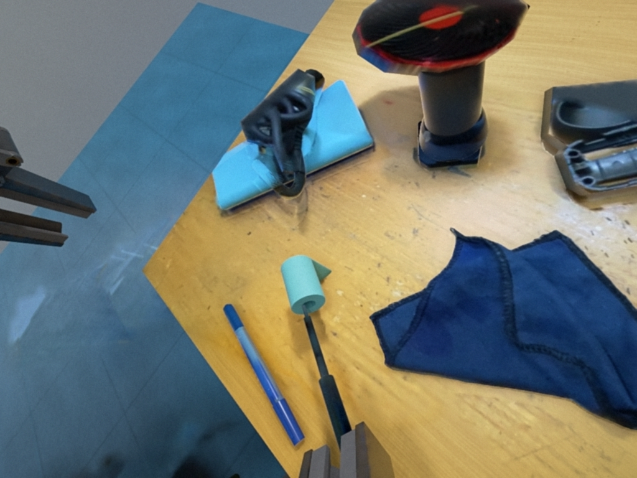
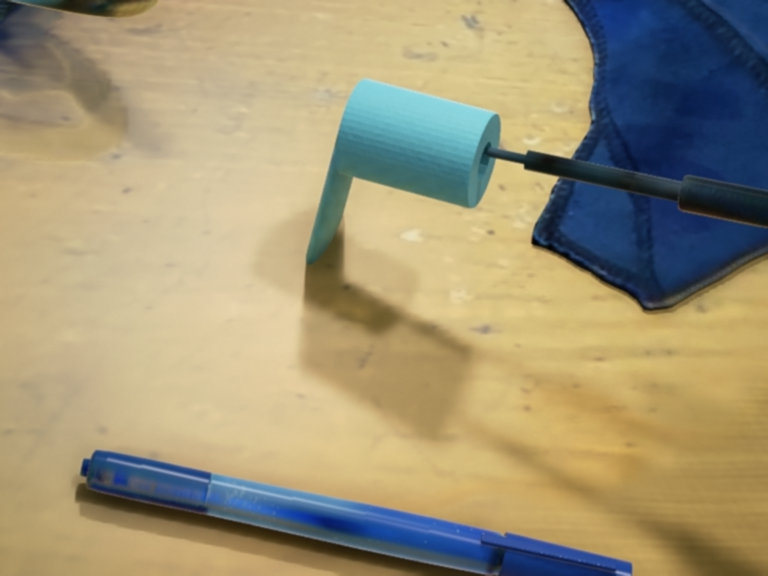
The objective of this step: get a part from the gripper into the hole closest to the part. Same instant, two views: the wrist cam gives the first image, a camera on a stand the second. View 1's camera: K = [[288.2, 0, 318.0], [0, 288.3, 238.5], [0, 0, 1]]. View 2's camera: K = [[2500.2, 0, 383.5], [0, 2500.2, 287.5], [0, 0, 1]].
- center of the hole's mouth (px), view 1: (308, 304)
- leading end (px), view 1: (303, 305)
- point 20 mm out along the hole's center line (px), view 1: (317, 333)
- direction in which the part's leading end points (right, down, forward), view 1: [-0.30, -0.66, 0.69]
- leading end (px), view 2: (488, 152)
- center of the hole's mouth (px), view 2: (484, 161)
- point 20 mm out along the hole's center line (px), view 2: (565, 182)
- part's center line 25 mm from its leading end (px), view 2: (592, 172)
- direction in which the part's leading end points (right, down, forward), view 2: [-0.95, -0.20, 0.25]
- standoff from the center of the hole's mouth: 2 mm
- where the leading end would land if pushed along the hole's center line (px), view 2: (482, 150)
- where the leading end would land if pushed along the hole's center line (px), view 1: (302, 303)

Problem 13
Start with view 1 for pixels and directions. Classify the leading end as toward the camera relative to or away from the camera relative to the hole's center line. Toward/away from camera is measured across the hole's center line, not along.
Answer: toward

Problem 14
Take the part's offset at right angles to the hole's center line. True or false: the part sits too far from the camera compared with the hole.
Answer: False

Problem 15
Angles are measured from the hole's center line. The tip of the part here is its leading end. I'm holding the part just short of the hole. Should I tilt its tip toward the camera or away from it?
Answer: Toward the camera.

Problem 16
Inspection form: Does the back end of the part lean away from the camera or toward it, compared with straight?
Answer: The back end leans 3° toward the camera.

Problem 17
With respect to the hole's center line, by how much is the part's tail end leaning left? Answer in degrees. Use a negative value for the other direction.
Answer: -1

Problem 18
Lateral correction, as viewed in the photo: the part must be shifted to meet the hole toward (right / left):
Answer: Right
